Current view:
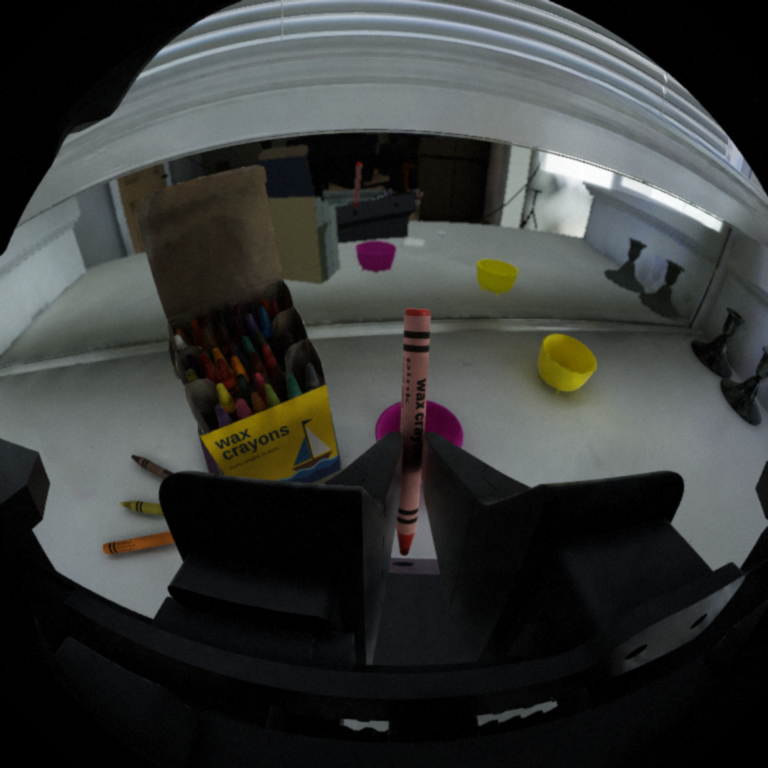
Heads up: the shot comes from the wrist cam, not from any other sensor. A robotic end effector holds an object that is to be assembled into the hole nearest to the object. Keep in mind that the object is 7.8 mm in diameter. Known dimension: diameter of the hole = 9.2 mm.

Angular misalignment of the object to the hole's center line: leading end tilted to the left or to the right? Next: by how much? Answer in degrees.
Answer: left, 1 deg

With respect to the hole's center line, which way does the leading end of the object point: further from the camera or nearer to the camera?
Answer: further

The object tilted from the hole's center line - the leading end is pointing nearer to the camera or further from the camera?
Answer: further

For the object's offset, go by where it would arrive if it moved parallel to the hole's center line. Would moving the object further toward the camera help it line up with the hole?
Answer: No

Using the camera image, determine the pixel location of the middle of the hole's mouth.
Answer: [403, 564]

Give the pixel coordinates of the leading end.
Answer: [404, 553]

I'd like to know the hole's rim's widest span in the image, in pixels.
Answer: 22 px

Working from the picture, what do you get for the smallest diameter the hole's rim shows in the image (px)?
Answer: 4 px

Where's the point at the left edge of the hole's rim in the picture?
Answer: [392, 563]

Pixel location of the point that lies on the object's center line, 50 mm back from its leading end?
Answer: [411, 440]

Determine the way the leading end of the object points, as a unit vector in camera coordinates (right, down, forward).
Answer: [-0.02, 0.97, 0.24]

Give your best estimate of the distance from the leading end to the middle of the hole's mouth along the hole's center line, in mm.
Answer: 6.2 mm

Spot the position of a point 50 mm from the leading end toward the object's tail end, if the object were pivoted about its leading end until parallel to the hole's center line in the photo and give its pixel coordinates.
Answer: [408, 431]

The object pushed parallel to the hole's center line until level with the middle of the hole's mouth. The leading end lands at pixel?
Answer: [403, 568]
